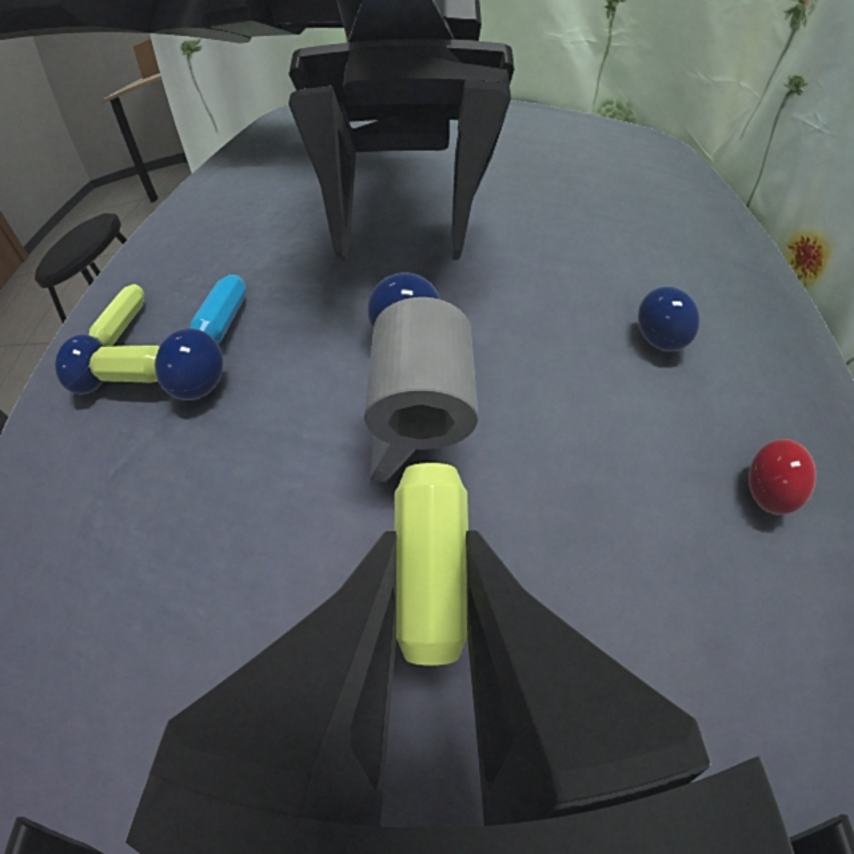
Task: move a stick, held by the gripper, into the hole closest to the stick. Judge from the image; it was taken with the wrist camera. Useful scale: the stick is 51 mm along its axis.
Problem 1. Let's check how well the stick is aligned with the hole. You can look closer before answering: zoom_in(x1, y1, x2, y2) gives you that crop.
zoom_in(230, 300, 720, 790)
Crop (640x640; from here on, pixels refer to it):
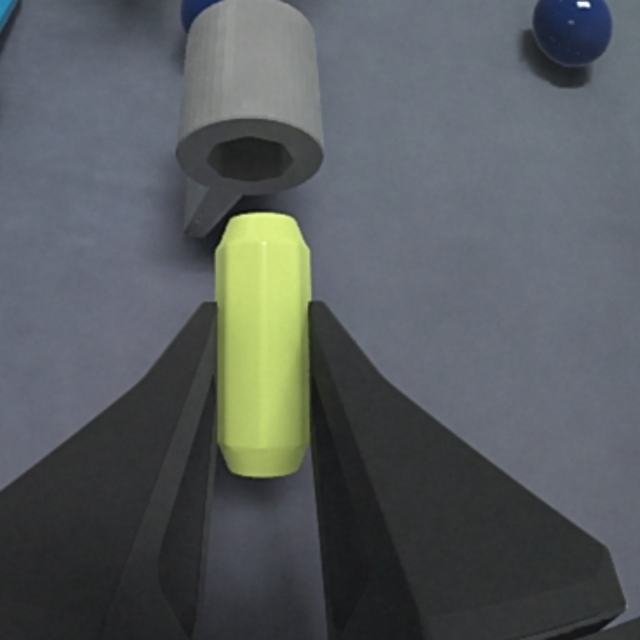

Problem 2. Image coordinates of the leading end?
(262,220)

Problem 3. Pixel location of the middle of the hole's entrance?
(249,160)

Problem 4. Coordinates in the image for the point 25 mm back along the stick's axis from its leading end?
(263,341)

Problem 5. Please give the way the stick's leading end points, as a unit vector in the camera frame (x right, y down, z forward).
[-0.01, -0.95, 0.32]

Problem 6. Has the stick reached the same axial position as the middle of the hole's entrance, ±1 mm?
No

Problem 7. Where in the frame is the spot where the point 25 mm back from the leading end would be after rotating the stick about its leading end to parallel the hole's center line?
(262,338)

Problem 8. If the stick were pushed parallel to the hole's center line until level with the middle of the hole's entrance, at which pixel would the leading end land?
(262,151)

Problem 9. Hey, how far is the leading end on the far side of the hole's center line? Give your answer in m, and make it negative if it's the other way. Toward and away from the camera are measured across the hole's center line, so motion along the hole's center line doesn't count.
-0.004

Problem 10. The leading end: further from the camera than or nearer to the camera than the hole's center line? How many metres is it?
Nearer, 0.004 m

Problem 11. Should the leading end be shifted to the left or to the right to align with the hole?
Left

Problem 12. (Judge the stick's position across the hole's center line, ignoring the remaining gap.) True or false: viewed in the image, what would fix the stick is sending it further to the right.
False

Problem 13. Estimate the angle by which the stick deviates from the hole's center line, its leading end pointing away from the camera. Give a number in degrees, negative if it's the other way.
-11.9
